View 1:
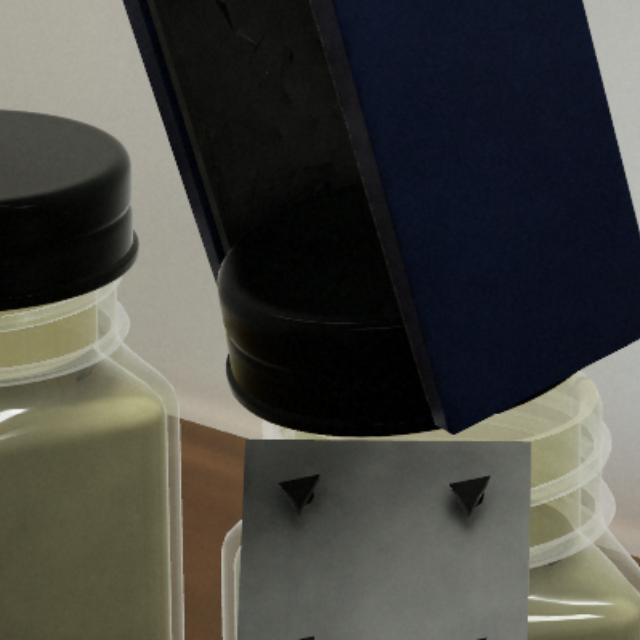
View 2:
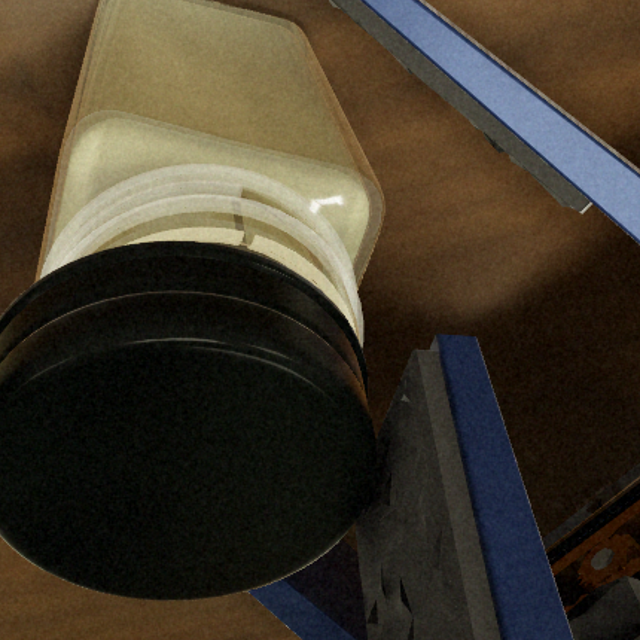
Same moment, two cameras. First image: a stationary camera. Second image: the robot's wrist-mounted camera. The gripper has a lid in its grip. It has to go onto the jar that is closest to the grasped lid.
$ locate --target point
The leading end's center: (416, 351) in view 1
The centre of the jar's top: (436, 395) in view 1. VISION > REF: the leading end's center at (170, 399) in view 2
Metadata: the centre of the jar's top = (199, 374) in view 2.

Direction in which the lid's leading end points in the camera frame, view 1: [0.14, 0.91, 0.39]
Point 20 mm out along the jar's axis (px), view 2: (205, 488)
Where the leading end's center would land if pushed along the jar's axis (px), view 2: (170, 378)
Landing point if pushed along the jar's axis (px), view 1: (416, 388)
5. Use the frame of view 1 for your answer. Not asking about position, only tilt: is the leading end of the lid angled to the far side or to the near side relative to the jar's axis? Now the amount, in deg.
5.8° to the far side
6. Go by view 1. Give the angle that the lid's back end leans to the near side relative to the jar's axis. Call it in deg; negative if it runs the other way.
5.8
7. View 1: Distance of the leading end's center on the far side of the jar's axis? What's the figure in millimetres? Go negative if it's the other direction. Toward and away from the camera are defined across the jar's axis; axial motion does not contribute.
2
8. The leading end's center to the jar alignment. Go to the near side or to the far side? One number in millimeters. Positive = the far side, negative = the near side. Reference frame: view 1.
-2
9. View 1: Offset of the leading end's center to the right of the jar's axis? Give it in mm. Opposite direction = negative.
-2
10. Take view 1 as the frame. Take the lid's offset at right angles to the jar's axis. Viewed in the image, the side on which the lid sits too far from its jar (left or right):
Left
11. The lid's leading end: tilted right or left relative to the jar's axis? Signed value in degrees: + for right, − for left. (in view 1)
8.1
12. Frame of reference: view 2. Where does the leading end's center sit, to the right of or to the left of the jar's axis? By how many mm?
3 mm left
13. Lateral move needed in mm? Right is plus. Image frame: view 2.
3 mm
